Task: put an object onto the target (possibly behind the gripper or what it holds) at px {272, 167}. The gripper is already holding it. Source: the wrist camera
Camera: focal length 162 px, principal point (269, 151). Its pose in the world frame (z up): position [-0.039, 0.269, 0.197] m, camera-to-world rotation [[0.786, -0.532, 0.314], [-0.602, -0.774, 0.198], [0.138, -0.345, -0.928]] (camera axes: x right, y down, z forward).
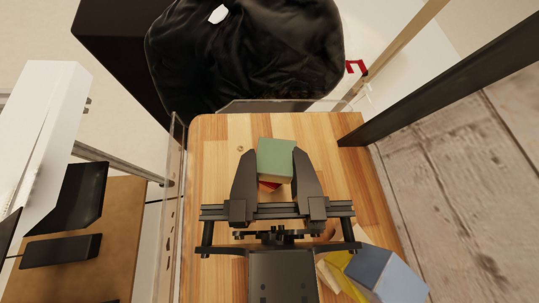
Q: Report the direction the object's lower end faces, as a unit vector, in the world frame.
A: [0.12, -0.14, -0.98]
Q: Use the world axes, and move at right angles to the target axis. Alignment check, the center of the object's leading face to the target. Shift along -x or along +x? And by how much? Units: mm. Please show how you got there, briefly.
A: Move right ≈ 0.1 mm, along [0.79, -0.61, 0.00]
Move down in the image ≈ -3.5 mm, along [-0.61, -0.79, 0.00]
x: 0.1 × 0.79 + -3.5 × -0.61 = 2.2 mm
Answer: +x, 2.2 mm
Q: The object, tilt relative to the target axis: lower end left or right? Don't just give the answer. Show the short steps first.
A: Lower end at (275, 166)
20 mm back along its center line: (274, 159)
If it were straight, that would be at (279, 160)
The difference has a component of 4.6 px left
At about 1.26 px/mm, that's 4.6 / 1.26 = 3.7 mm
Its upper end leans asin(3.7 / 20) = 11° that way, so its lower end points right
Answer: Right
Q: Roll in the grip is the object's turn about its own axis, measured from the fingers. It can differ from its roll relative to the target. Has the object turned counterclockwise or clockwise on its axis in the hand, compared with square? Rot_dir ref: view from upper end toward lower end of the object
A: Clockwise
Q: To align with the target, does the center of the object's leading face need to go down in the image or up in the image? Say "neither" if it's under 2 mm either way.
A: Up
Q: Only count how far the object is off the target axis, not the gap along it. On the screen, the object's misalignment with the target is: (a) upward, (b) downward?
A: (b) downward
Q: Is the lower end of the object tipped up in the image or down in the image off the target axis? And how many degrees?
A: Down, 2°
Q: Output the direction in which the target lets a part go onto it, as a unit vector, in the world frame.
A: [0.00, 0.00, -1.00]
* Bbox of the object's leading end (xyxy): [256, 149, 293, 185]
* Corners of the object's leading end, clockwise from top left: (261, 149), (293, 153), (290, 185), (256, 180)
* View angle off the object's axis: 17°
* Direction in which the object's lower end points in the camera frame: [0.04, 0.38, 0.92]
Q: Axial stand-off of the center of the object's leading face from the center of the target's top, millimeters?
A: Hard to tell at this size: about 7 to 24 mm. A closer look would help.
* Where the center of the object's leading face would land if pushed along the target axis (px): (272, 171)
